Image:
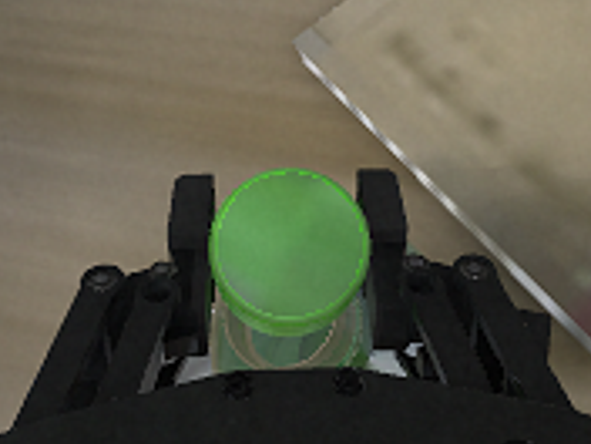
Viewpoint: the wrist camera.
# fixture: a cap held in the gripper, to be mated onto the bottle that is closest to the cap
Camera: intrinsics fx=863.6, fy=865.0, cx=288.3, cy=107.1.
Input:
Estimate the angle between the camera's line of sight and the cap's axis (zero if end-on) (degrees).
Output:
10
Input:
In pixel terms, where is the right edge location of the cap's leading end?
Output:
[363, 259]
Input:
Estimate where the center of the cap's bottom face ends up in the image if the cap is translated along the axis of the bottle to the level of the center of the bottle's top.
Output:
[293, 264]
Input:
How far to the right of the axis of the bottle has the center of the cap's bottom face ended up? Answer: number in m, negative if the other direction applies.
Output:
0.0026
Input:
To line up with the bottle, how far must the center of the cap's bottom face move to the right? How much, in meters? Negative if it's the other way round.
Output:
-0.0026
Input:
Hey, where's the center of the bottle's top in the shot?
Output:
[281, 310]
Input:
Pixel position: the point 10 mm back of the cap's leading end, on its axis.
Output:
[287, 249]
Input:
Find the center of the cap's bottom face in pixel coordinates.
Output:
[287, 259]
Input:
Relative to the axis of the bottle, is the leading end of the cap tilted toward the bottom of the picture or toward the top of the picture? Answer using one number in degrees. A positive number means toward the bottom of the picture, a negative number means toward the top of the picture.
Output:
-1
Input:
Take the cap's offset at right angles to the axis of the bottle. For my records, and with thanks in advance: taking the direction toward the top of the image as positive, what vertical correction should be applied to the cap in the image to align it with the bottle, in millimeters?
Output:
-9.3 mm
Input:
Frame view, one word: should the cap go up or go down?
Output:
down
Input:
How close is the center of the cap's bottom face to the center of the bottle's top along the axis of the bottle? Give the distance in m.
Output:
0.0047 m
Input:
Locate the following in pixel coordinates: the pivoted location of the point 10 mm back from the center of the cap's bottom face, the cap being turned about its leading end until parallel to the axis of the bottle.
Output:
[274, 249]
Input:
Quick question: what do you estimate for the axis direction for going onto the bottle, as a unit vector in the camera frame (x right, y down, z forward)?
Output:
[0.25, 0.35, 0.90]
